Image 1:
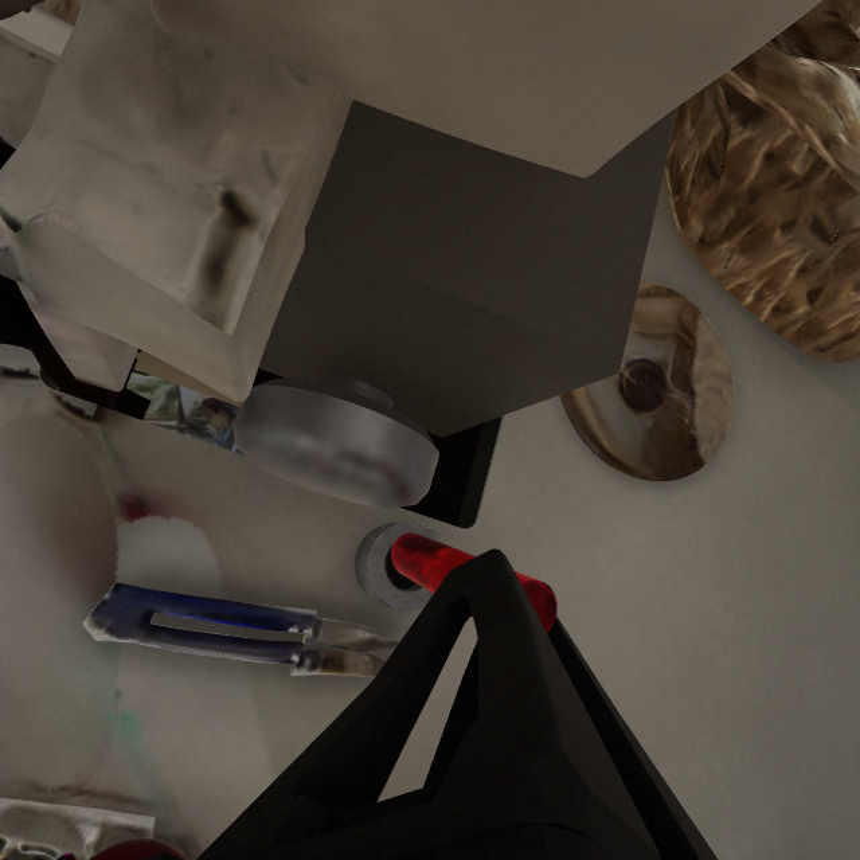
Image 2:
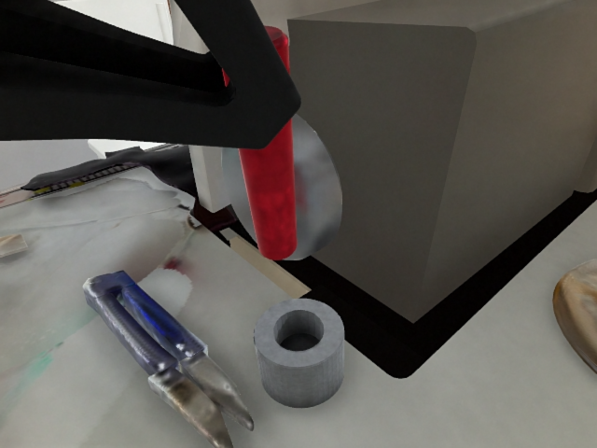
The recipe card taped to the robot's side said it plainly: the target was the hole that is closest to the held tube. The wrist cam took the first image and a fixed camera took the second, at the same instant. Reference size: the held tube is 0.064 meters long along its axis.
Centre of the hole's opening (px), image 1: (409, 565)
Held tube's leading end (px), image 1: (409, 554)
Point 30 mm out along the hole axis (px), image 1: (436, 567)
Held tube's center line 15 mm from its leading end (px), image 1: (429, 563)
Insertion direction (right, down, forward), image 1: [-0.31, 0.18, 0.94]
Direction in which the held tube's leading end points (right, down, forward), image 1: [-0.41, 0.02, 0.91]
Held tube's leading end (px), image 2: (277, 244)
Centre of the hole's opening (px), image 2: (298, 329)
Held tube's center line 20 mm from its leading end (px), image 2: (271, 195)
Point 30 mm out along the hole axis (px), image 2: (292, 258)
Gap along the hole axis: 29.9 mm
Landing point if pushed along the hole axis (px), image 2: (285, 312)
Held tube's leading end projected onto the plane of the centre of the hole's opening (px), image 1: (386, 553)

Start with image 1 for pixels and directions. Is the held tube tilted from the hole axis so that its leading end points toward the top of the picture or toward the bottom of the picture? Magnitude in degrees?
9° up

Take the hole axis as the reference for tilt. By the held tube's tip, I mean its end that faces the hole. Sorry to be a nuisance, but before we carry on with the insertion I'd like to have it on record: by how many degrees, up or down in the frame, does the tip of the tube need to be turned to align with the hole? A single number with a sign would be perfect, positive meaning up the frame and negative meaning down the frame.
-9°

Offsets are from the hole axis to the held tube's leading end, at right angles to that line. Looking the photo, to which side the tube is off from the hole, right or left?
Left

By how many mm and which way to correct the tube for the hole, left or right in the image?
8.3 mm right

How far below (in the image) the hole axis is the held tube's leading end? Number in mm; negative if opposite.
-4.1

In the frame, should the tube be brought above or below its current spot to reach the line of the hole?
Below

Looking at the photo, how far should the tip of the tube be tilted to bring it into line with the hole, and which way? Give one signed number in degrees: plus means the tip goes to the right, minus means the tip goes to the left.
6°

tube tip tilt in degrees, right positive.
-6
